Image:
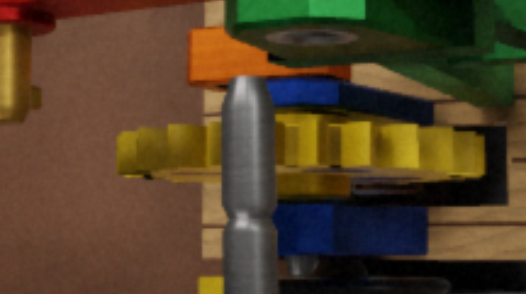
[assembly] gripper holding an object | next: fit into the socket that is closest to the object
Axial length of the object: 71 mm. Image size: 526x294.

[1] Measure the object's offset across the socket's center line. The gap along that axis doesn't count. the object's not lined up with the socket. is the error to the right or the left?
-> to the left

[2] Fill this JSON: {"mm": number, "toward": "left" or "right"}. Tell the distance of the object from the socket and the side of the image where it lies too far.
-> {"mm": 8.2, "toward": "left"}

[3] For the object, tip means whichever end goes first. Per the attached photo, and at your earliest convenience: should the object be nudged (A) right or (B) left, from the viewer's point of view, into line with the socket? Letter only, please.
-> A
